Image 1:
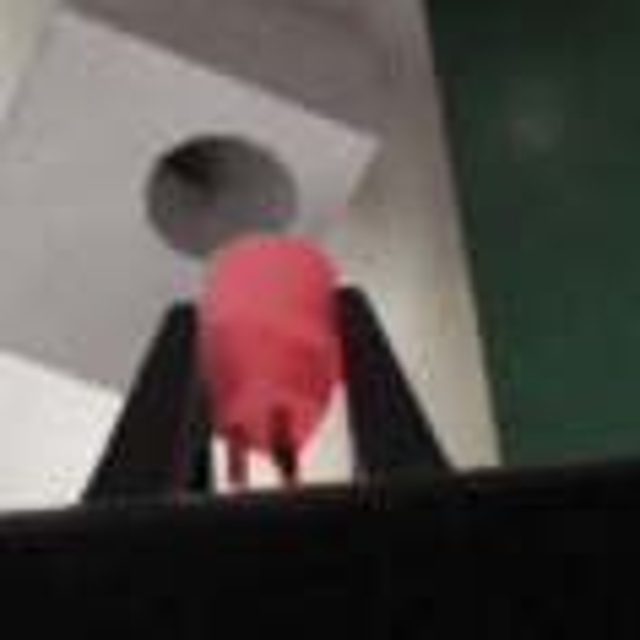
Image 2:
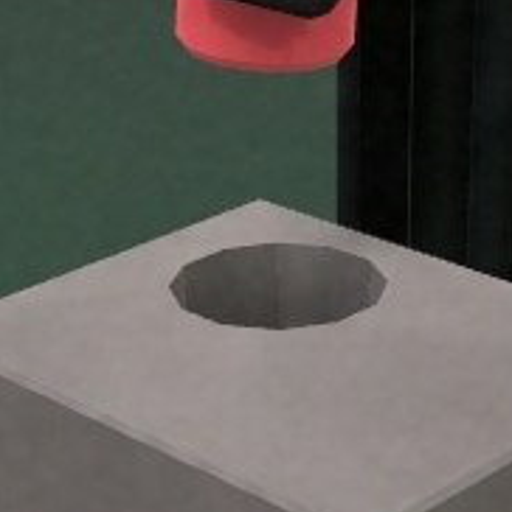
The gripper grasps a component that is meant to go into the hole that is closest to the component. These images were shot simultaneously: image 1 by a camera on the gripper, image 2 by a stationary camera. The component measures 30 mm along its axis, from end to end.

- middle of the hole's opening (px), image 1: (220, 200)
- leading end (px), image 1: (268, 283)
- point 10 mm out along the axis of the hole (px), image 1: (217, 244)
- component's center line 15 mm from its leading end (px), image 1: (270, 376)
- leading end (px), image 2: (264, 48)
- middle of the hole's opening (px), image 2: (278, 284)
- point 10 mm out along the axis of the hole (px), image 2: (276, 190)
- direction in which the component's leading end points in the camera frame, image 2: [-0.05, 0.88, 0.47]
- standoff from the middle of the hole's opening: 22 mm
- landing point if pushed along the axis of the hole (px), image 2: (268, 254)
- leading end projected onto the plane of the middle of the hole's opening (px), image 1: (271, 180)

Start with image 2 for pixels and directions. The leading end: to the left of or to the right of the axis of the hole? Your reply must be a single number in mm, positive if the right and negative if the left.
-1

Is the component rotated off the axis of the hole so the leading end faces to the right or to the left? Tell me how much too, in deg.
4 degrees left

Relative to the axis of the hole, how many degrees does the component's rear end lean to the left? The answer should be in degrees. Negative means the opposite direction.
-4

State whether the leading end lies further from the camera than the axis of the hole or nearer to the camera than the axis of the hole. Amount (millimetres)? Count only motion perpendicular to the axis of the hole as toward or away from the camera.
8 mm further
